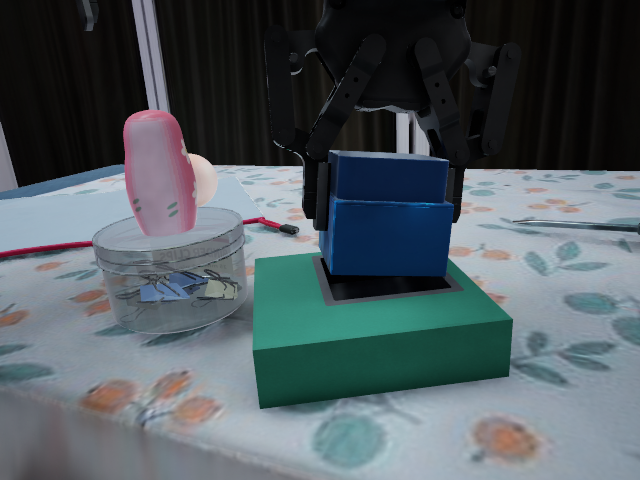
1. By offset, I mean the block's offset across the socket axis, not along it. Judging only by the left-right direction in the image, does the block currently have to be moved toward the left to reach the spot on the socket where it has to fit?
No
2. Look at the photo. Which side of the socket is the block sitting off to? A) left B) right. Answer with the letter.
A
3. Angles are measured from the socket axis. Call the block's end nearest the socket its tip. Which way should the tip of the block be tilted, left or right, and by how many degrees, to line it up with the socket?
Right, 6 degrees
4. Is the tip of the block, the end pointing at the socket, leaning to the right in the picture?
No
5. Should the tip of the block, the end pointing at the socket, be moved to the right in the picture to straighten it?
Yes
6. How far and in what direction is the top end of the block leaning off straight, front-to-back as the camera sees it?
6° away from the camera
